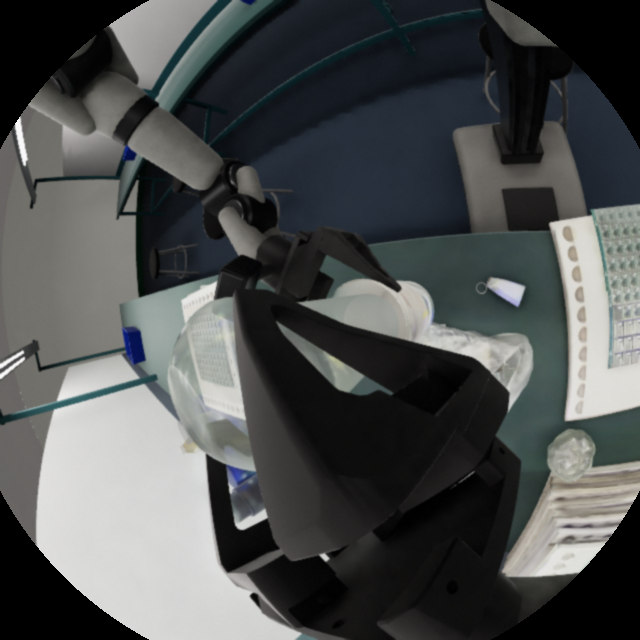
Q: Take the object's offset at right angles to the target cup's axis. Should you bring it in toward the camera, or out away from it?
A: Out away from it
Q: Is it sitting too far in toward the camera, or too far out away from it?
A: Too far in toward the camera
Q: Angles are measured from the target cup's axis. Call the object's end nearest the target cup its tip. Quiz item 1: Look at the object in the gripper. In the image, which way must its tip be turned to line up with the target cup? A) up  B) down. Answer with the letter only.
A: B
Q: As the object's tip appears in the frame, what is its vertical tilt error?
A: Tip tilted up
